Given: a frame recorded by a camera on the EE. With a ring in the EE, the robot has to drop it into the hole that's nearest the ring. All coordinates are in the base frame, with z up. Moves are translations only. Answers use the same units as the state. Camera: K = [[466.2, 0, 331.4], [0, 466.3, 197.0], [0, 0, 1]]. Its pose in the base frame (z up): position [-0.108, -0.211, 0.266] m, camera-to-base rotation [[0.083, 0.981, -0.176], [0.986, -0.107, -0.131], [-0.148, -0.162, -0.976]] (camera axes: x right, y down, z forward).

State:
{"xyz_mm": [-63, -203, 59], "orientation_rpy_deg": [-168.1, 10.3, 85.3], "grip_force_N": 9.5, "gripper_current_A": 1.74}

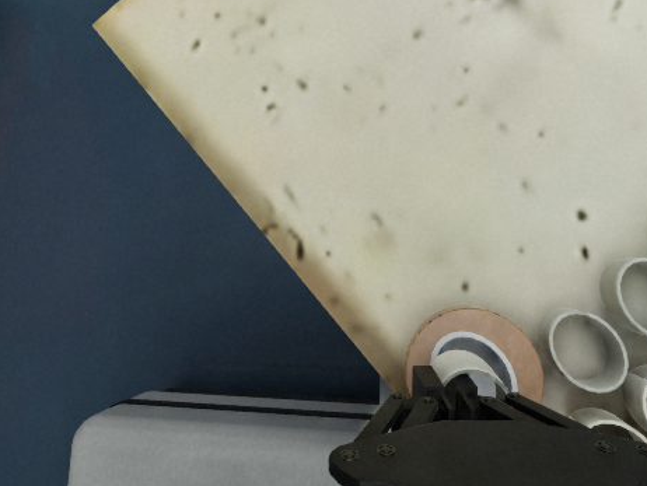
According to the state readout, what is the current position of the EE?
[-63, -203, 59]
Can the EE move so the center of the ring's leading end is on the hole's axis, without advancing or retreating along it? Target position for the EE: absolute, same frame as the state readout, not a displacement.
[-65, -198, 59]
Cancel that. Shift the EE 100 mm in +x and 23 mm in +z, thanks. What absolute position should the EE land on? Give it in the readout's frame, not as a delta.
[37, -203, 82]
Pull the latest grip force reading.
9.5 N
